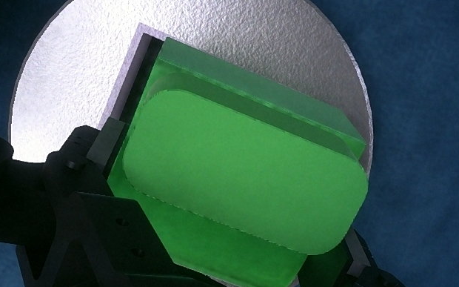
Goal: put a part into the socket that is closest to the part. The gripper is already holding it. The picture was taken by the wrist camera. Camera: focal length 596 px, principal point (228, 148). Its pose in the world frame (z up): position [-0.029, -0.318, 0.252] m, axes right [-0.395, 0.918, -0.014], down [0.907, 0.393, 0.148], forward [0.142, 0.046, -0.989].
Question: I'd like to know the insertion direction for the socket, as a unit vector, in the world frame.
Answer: [0.00, 0.00, -1.00]
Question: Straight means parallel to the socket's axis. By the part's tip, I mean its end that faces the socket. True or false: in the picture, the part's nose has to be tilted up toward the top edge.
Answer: False
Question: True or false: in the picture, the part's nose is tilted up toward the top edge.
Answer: True
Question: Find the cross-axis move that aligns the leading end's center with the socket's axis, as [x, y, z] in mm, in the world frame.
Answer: [3.8, -11.2, 0.0]
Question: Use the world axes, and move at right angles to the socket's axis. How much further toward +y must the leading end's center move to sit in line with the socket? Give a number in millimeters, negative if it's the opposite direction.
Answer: -11
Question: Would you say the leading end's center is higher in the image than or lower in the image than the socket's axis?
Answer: lower
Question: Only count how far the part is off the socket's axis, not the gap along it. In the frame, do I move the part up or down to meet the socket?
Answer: up
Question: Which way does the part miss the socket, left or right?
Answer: right
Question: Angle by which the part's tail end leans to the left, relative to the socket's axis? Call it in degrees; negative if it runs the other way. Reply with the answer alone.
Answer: -2
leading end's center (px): (218, 156)
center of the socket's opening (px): (189, 144)
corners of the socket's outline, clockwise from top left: (143, 32), (301, 100), (233, 251), (81, 187)
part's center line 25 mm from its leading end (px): (220, 185)
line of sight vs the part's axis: 20°
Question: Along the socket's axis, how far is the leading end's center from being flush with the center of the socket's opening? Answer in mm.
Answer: Can't tell exactly from nearly end-on: about 3 to 27 mm. A side view would help.
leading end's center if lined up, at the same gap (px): (184, 154)
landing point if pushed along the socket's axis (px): (220, 147)
